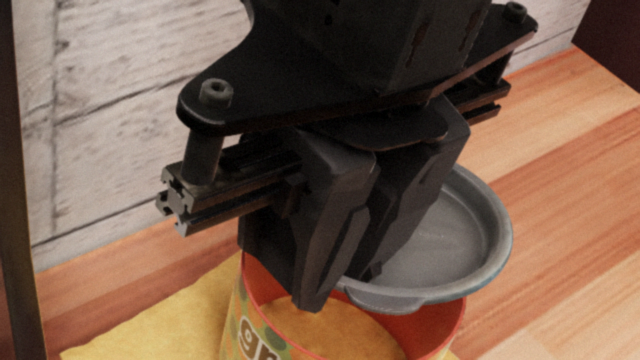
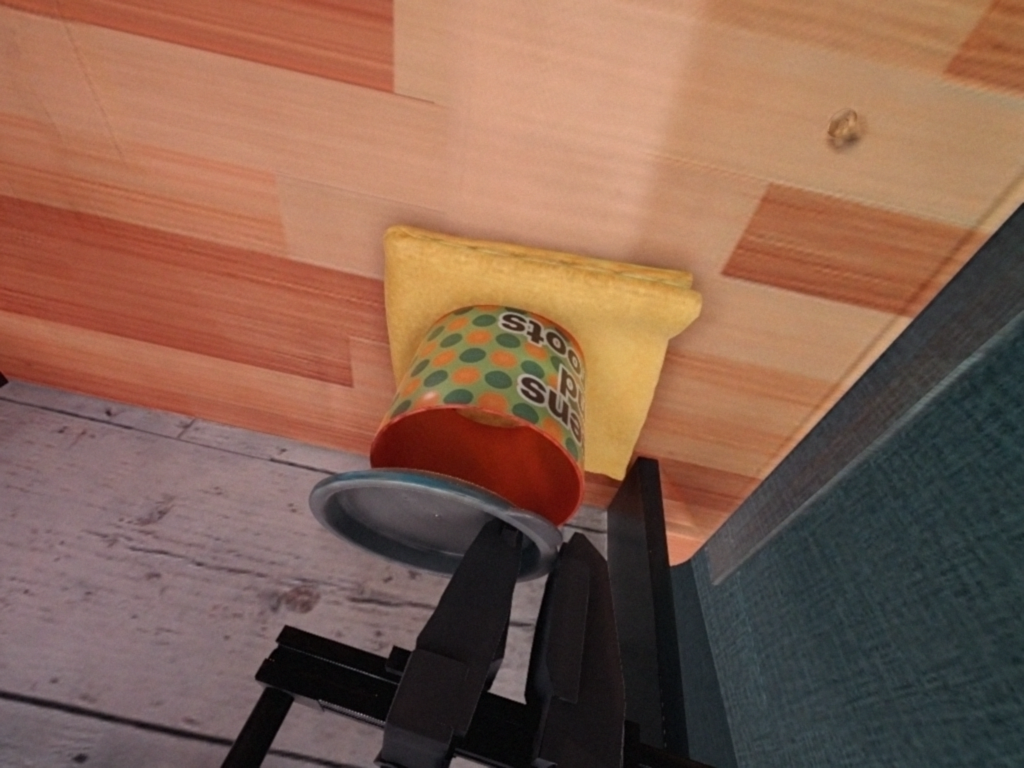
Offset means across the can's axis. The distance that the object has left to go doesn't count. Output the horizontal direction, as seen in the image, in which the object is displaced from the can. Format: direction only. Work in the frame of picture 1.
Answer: right
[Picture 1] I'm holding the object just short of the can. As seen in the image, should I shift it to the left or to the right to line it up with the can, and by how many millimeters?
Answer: To the left, 4 mm
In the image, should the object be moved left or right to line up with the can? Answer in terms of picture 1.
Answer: Left
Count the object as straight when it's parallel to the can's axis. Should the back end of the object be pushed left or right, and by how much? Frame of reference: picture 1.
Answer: Right, 7°
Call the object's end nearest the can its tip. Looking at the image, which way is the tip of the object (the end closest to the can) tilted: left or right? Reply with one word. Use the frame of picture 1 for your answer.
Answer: right
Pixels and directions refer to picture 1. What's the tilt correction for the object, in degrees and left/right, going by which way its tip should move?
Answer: 7° left
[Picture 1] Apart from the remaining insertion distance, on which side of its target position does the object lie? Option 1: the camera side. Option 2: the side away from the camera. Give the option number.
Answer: 2
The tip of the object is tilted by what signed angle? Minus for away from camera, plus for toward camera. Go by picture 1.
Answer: +6°
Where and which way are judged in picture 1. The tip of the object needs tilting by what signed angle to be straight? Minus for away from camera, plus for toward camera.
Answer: -6°
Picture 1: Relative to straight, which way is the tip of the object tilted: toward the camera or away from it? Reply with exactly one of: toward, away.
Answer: toward
